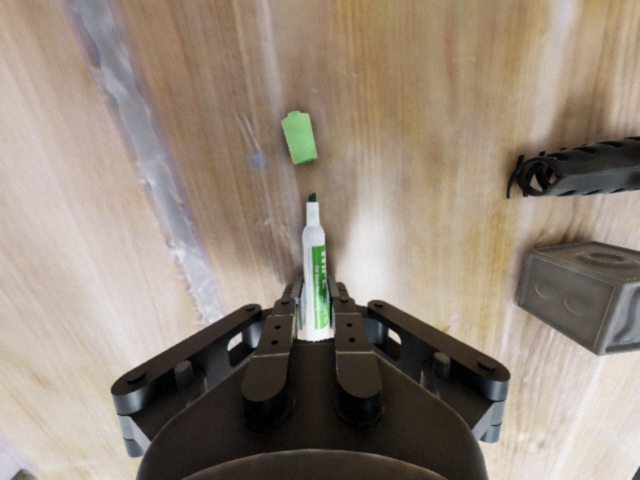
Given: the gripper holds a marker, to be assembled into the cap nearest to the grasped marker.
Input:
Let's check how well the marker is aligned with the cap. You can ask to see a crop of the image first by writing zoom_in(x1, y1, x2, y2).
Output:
zoom_in(250, 140, 350, 240)
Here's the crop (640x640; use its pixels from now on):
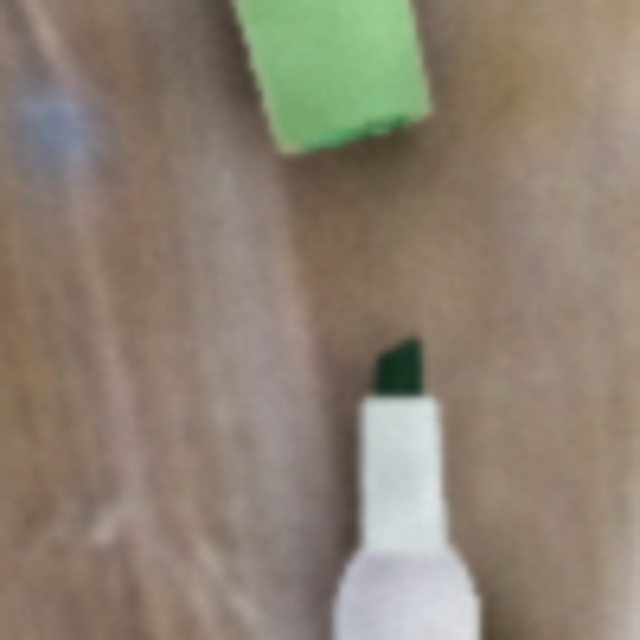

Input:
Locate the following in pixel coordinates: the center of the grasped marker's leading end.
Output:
(405, 335)

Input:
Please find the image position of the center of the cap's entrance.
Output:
(355, 131)

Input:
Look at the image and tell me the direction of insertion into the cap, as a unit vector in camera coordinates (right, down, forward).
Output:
[-0.24, -0.92, -0.30]

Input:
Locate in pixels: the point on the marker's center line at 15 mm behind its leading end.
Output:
(410, 475)

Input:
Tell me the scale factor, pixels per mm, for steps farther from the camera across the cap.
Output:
0.9

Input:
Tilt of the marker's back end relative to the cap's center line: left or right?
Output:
left

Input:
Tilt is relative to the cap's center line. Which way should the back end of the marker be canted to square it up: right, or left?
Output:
It should be canted right.

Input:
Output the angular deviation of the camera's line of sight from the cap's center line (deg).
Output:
85.1

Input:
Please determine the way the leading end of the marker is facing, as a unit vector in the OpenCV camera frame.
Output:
[-0.03, -0.98, -0.20]

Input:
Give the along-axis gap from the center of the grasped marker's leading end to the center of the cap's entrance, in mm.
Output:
20.6

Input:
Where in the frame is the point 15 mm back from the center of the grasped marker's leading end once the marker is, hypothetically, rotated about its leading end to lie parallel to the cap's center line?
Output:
(438, 470)

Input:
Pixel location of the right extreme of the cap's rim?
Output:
(421, 114)

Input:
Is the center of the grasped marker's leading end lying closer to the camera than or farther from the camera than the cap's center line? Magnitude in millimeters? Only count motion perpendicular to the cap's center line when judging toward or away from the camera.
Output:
Unclear from this view: somewhere between 15.0 mm closer and 14.0 mm farther. I'd look again from closer, or from another side.
